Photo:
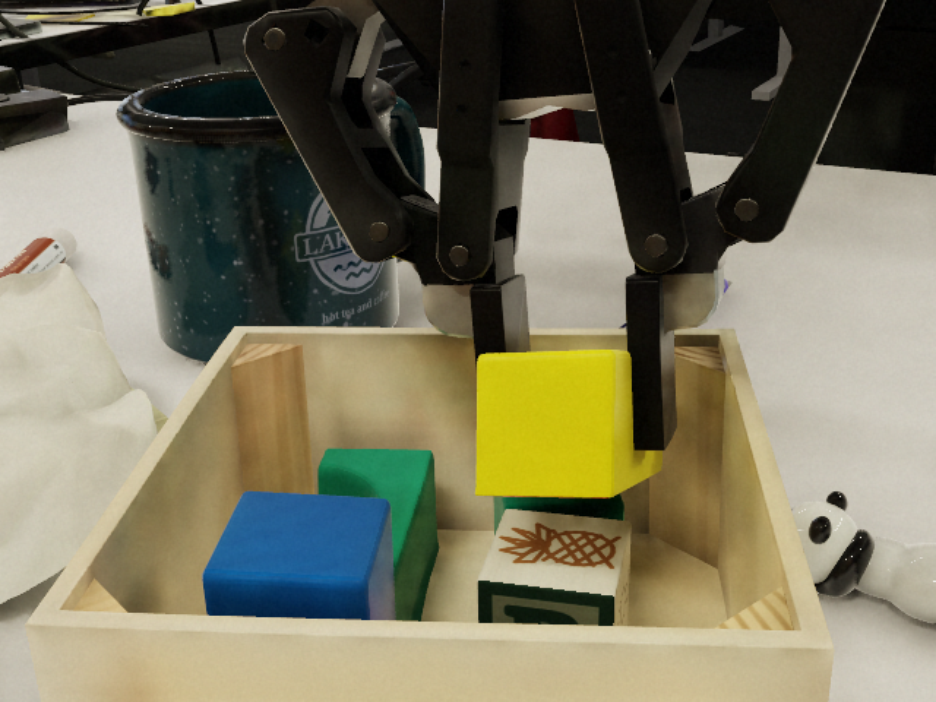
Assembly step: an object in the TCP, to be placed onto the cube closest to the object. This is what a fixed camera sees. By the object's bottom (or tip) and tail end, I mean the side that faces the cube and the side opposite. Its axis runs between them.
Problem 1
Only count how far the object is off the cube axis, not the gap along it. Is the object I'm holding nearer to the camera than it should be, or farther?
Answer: It's farther than it should be.
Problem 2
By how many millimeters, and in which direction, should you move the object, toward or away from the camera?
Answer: 4.4 mm toward the camera
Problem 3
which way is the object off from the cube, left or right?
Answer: right
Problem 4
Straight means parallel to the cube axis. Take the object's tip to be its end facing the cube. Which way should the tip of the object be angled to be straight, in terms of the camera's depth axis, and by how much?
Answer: Away from the camera, 24.2°
